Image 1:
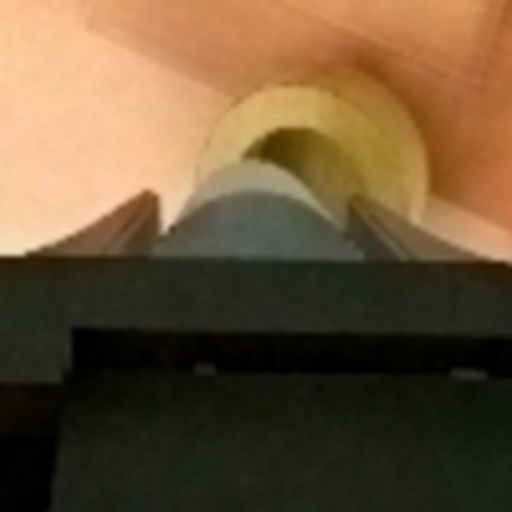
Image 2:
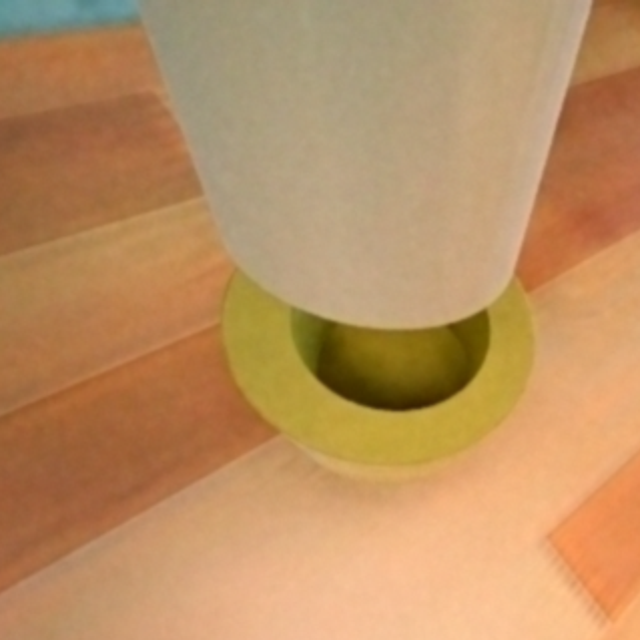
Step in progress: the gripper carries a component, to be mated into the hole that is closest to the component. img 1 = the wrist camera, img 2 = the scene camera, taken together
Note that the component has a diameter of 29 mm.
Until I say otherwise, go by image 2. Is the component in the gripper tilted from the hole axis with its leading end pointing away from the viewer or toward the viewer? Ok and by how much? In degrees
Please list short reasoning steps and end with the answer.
Leading end at [385, 230]
10 mm back along its center line: [384, 141]
If it were straight, that would be at [382, 164]
The difference has a component of 27.3 px away from the viewer
At about 9.11 px/mm, that's 27.3 / 9.11 = 3.0 mm
Its rear end leans asin(3.0 / 10) = 17° that way, so its leading end points toward the viewer
=> Toward, 17 degrees
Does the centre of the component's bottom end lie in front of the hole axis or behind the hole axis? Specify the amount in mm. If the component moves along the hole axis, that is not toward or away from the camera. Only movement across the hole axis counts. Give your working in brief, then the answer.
Image 2: leading end at [385, 230], hole at [398, 322]
Image 1: leading end at [251, 241], hole at [298, 203]
Let g be the gap along the axis, d the offset away from image 2's camera, and s the offset to the right in image 2
s ≈ -1.6 mm
In image 2 it looks 9.9 mm out along the axis: 0.41 g + 0.91 d + 0.02 s = 9.9
In image 1 it looks 11.5 mm out along the axis: 0.31 g - 0.92 d + 0.23 s = 11.5
Solving: g = 30.2 mm, d = -2.7 mm
=> In front, 2.7 mm
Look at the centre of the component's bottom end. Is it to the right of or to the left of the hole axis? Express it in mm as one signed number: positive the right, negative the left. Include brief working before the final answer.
Leading end at [385, 230], hole at [398, 322]
Gap along the axis ≈ 30.6 mm
Pushed straight in, it lands at [388, 336]
Its miss has a component of 10.1 px to the left
Scale that way ≈ 6.27 px/mm
Offset = 10.1 / 6.27 = 1.6 mm
=> -1.6
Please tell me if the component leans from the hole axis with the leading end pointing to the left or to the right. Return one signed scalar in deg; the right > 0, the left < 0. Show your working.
Leading end at [385, 230]
10 mm back along its center line: [384, 141]
If it were straight, that would be at [382, 164]
The difference has a component of 1.5 px to the right
At about 12.24 px/mm, that's 1.5 / 12.24 = 0.1 mm
Its rear end leans asin(0.1 / 10) = 1° that way, so its leading end points to the left
=> -1
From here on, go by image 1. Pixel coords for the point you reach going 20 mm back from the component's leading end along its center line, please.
[252, 254]
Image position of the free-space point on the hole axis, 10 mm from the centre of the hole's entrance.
[289, 214]
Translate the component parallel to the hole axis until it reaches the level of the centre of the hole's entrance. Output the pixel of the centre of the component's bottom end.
[284, 203]
